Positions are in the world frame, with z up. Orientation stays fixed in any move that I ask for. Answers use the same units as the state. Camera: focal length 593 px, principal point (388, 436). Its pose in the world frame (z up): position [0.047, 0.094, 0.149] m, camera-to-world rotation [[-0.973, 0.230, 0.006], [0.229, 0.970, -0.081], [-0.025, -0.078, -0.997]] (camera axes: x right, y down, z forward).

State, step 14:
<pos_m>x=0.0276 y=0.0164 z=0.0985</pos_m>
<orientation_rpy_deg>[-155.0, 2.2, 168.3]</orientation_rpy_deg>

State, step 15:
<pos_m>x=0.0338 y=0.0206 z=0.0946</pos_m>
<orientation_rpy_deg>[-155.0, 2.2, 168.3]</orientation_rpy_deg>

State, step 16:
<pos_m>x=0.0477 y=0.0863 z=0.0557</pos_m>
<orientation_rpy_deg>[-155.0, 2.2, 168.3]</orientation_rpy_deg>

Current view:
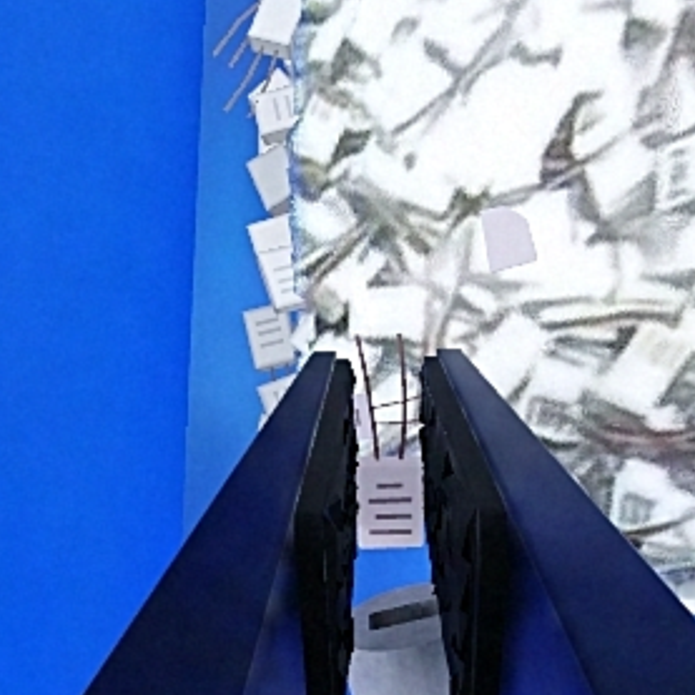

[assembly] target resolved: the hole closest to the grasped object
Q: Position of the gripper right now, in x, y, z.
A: x=0.0477 y=0.0863 z=0.0557

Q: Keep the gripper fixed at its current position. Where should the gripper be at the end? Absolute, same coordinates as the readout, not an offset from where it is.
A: x=0.0477 y=0.0863 z=0.0557

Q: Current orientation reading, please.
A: [-155.0, 2.2, 168.3]
